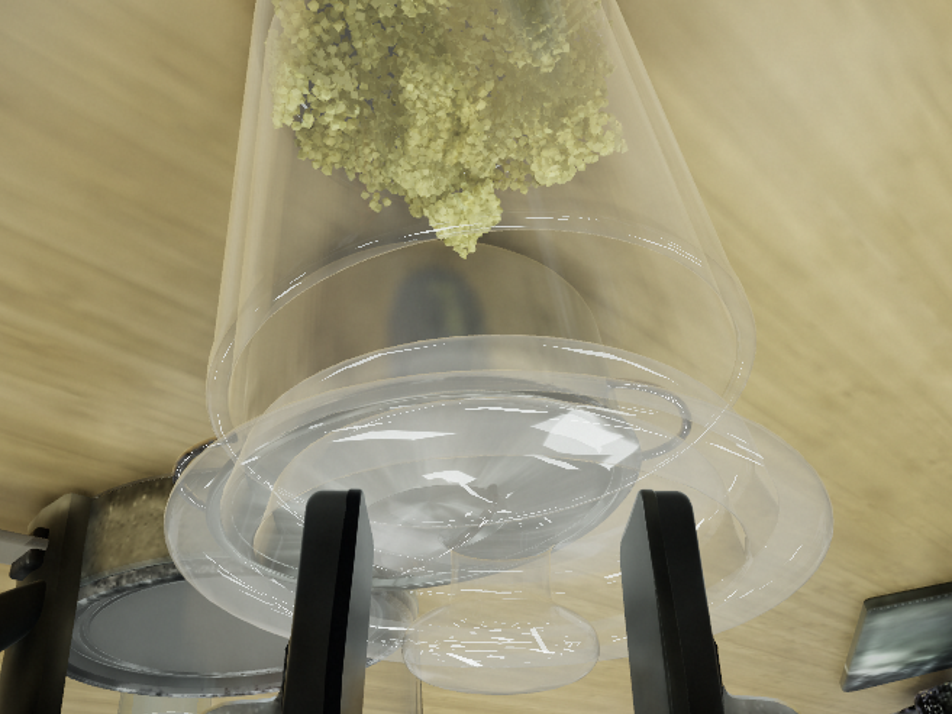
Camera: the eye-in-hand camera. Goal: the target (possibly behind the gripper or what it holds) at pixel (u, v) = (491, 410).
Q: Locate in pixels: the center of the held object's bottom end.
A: [500, 476]

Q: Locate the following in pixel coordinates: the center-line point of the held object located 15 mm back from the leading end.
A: [500, 571]

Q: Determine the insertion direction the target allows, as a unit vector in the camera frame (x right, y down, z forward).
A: [-0.14, -0.79, 0.60]

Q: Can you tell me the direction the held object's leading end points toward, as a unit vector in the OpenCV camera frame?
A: [-0.01, -0.80, 0.60]

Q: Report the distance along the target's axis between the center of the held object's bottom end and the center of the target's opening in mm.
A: 12 mm

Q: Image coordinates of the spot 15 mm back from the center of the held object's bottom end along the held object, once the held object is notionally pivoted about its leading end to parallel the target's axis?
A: [514, 570]

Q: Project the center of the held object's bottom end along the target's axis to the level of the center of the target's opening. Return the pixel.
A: [491, 411]

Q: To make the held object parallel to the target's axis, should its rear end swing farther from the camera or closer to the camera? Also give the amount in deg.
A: 0°

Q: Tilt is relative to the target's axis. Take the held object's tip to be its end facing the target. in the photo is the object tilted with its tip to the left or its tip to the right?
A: right

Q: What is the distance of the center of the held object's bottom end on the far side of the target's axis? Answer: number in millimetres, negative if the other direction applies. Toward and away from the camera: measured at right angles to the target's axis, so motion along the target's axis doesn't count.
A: 0

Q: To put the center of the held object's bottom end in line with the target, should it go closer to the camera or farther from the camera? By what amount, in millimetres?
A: 0 mm

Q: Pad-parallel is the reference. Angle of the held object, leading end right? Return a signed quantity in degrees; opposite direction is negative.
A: 0
